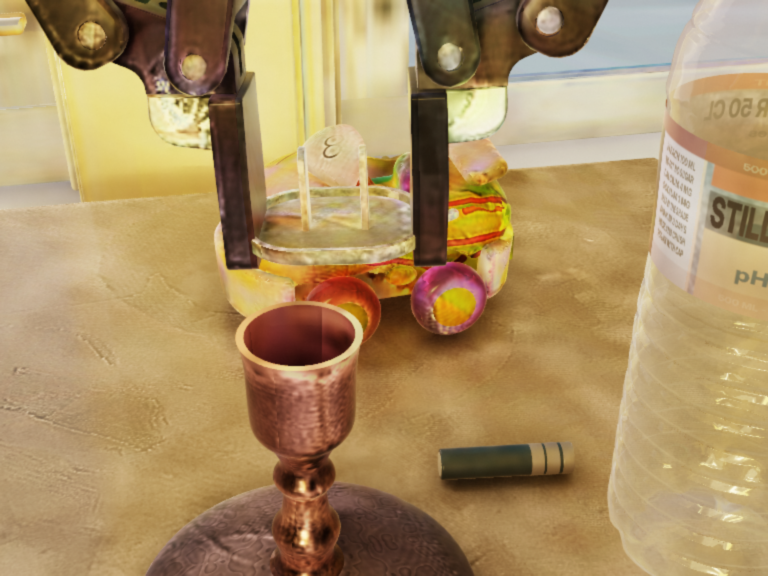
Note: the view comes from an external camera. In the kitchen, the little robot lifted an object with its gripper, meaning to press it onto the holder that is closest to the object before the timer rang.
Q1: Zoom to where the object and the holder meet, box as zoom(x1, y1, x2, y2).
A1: zoom(200, 100, 550, 450)
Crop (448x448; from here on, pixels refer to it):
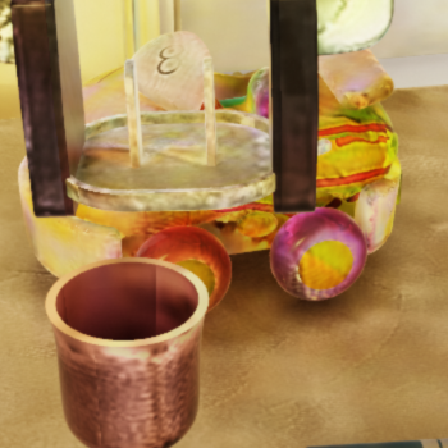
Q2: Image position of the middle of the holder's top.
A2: [127, 299]
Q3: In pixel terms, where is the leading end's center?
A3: [175, 167]
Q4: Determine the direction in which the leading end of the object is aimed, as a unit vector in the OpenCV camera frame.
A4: [0.03, 0.88, 0.47]
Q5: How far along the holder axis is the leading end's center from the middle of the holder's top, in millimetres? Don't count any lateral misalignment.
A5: 28 mm
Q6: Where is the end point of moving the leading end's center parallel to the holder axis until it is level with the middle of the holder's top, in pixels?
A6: [177, 306]
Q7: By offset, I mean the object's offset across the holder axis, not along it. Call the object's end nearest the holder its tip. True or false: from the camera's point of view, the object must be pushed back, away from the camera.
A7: True
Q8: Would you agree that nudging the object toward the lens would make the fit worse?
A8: Yes
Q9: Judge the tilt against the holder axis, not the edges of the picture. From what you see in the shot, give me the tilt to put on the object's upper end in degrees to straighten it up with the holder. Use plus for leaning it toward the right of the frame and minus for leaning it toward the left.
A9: 2.4°
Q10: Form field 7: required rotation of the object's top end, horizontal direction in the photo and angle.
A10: Right, 2.4°
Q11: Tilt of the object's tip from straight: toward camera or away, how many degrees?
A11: Toward, 2.7°
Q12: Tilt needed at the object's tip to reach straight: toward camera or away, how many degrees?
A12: Away, 2.7°
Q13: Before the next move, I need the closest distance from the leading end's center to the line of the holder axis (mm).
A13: 9 mm
